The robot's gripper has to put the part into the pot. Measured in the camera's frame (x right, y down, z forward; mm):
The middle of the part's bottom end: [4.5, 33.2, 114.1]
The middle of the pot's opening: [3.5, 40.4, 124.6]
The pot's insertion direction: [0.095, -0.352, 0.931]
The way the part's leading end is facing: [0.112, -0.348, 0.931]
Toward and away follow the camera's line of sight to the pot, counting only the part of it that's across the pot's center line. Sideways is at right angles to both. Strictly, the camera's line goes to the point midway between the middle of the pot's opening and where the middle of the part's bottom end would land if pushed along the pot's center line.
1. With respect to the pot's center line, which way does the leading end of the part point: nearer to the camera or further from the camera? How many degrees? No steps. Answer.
0°

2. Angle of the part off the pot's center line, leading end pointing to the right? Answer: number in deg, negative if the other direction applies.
1

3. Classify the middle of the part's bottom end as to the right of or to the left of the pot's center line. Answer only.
right

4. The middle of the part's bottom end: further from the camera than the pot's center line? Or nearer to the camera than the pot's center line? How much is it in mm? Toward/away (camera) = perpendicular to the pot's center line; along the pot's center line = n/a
nearer, 10.5 mm
